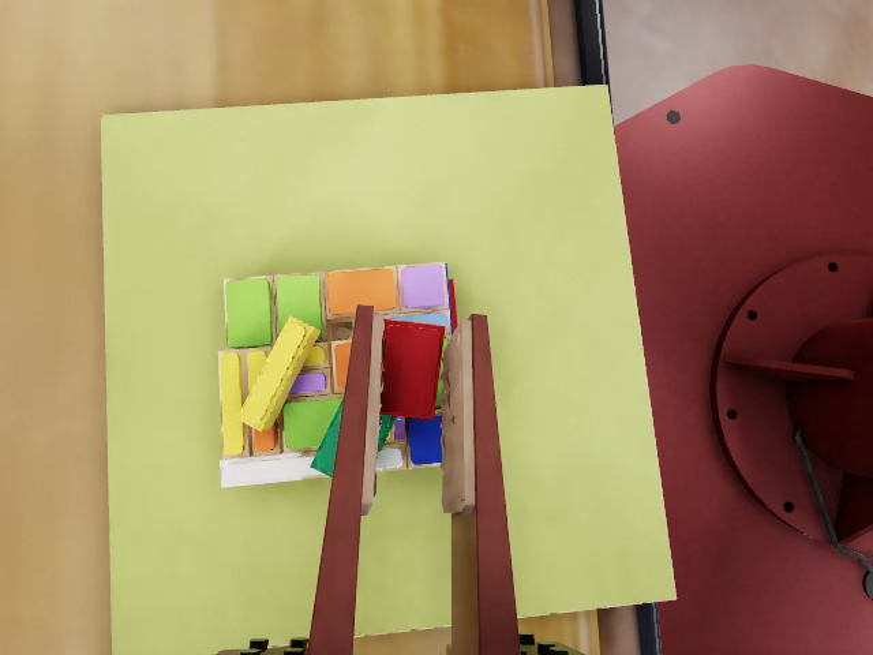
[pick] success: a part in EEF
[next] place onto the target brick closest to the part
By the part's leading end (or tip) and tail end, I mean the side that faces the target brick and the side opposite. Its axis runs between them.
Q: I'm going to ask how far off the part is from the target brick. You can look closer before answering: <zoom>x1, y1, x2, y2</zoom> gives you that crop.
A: <zoom>190, 160, 550, 520</zoom>
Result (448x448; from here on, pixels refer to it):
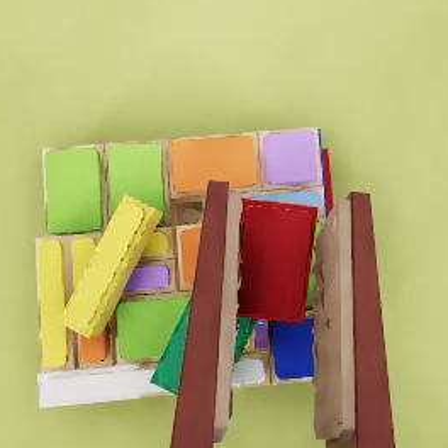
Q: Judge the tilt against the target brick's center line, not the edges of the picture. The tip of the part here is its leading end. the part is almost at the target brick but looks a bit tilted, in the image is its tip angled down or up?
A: its tip is angled up.
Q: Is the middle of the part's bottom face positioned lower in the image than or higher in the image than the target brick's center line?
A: Higher
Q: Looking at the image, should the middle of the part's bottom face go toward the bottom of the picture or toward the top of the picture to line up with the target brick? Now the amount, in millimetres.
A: 16.6 mm down
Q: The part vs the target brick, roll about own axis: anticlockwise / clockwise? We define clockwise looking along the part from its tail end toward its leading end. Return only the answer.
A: Anticlockwise
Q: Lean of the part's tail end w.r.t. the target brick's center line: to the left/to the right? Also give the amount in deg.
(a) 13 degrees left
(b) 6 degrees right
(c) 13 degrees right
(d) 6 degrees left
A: b
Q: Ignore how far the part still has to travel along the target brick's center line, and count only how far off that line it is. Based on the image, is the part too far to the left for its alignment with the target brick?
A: No
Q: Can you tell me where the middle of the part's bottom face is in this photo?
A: (268, 255)
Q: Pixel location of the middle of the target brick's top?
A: (212, 331)
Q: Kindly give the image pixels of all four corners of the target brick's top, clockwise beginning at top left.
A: (214, 256), (270, 283), (211, 408), (153, 381)
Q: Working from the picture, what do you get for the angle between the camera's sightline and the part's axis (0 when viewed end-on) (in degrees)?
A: 9
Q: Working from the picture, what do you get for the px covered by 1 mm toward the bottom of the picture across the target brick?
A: 4.6
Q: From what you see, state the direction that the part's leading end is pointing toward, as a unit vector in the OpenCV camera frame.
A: [-0.14, -0.06, 0.99]
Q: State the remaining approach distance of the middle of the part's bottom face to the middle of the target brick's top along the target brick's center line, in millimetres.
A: Can't tell exactly from nearly end-on: about 0 to 12 mm. A side view would settle it.
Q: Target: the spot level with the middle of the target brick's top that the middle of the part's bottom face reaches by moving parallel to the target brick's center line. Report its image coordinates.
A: (268, 256)
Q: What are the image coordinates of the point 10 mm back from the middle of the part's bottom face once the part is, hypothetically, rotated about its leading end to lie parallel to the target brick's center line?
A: (267, 253)
